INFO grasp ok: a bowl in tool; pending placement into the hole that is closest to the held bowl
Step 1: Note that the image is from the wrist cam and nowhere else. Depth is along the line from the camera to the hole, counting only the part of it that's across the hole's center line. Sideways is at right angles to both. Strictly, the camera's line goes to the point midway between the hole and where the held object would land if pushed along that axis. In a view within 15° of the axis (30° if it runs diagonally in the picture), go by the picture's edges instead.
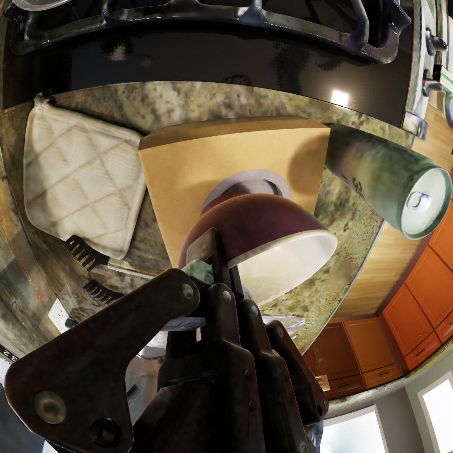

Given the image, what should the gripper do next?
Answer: Swing the bowl's rear end 13.9° toward the viewer, pivoting on its leading end. Move the bowl 0.015 m to the right and 0.018 m away from the viewer. Then guide it straight in.
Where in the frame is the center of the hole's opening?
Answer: (248, 213)
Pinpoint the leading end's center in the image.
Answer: (229, 214)
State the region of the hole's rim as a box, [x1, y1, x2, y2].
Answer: [210, 178, 283, 242]
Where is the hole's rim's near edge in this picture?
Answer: (233, 184)
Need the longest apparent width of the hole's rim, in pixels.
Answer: 78 px
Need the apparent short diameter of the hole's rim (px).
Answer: 58 px
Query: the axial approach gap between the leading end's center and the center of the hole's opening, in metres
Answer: 0.009 m
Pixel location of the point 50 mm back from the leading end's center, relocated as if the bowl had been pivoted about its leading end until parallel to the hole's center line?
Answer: (252, 260)
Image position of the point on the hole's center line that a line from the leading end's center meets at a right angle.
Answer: (252, 219)
